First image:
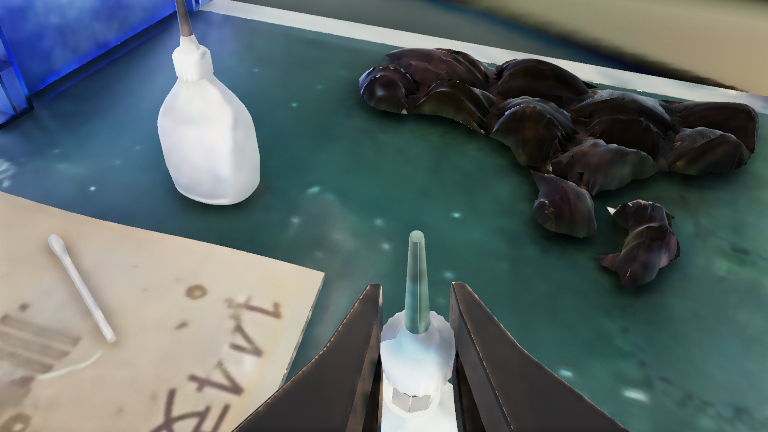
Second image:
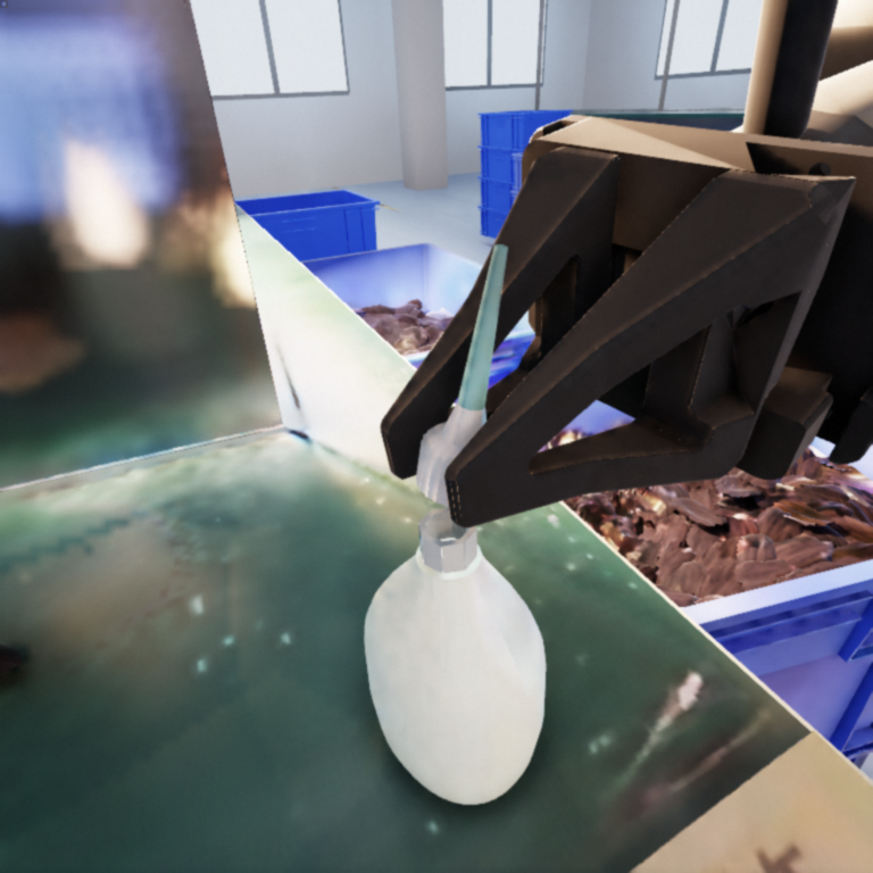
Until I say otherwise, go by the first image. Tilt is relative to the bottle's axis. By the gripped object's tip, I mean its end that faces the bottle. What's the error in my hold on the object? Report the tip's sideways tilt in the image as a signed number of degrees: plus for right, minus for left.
4°
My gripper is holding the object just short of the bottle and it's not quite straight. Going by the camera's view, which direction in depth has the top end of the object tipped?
Toward the camera
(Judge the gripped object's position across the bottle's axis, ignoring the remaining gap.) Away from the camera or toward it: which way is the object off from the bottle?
toward
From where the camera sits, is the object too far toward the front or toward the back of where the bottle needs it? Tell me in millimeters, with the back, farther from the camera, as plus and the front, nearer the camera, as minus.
-2 mm
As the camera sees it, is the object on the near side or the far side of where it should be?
the near side
